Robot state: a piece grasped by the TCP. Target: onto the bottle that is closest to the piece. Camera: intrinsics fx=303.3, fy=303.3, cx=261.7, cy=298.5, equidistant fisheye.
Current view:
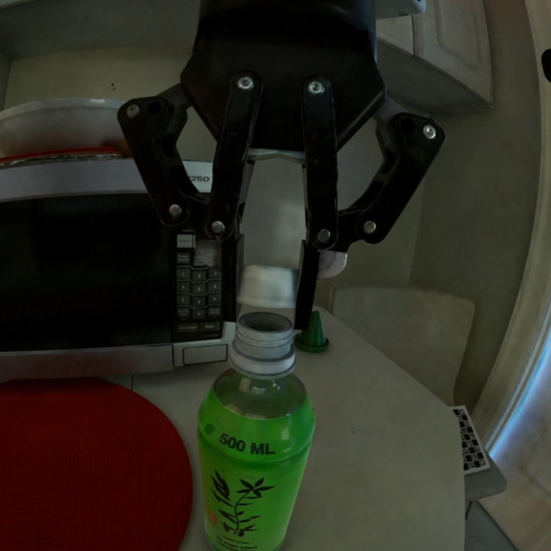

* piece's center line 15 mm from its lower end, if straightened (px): (269, 272)
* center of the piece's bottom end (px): (266, 304)
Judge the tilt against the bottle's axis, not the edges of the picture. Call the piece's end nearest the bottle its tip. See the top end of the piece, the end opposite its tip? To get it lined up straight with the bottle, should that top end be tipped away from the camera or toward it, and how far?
Toward the camera, 14.2 degrees.
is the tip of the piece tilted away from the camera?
no
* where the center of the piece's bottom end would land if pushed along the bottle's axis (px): (265, 318)
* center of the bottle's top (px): (265, 321)
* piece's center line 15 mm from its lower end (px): (269, 271)
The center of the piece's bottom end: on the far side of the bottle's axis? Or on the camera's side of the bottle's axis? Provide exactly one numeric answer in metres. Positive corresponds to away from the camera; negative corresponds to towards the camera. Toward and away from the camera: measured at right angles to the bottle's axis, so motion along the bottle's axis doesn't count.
0.0037
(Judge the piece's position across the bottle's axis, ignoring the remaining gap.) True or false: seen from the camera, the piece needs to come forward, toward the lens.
True
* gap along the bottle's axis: 0.0072 m
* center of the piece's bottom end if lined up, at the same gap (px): (267, 306)
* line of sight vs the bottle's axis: 66.7°
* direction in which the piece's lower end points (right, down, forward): [-0.08, 0.99, 0.09]
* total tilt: 14.3°
